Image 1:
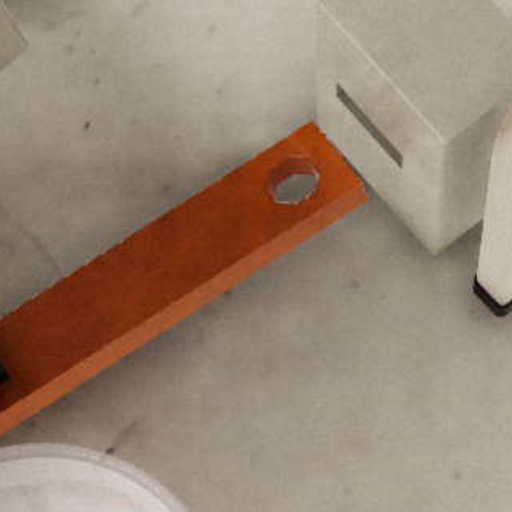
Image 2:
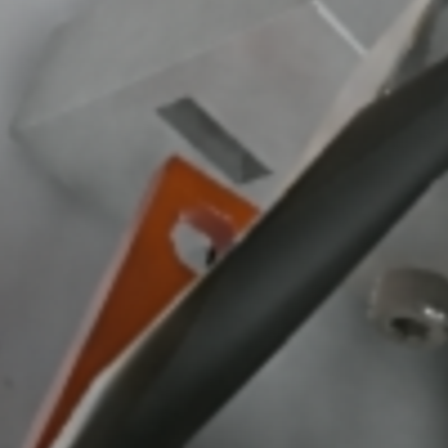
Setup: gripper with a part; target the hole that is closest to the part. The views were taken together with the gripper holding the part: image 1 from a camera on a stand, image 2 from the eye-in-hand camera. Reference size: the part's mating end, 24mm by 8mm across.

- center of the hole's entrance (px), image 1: (369, 125)
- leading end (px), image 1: (340, 160)
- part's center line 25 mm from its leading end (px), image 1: (254, 214)
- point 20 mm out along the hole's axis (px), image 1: (306, 174)
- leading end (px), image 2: (218, 196)
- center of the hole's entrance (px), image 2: (214, 142)
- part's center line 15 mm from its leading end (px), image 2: (192, 257)
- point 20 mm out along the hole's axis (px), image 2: (191, 226)
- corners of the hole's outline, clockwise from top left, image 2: (153, 110), (188, 95), (273, 173), (238, 186)
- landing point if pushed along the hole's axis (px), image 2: (230, 149)
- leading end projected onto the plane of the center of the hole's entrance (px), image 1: (376, 131)
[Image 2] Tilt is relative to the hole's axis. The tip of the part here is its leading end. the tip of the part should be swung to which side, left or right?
left
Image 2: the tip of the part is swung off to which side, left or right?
right
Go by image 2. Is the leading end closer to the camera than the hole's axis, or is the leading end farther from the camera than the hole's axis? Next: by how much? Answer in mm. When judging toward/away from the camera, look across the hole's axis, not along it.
0.5 mm farther
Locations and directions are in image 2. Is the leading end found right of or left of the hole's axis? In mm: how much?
3.3 mm right
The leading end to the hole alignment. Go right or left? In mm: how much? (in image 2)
3.3 mm left
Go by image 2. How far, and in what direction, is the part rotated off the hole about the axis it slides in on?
18.5 degrees counterclockwise
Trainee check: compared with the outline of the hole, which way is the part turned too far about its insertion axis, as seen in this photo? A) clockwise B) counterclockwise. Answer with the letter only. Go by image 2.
B
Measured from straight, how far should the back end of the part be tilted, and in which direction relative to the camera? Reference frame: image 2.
1.7°, away from the camera
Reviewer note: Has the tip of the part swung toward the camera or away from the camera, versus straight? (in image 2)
The tip has swung 1.7° away from the camera.
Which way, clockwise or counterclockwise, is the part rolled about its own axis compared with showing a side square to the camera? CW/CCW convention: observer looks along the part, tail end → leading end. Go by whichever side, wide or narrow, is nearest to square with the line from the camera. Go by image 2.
clockwise
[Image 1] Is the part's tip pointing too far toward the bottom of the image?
Yes
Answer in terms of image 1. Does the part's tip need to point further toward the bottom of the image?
No
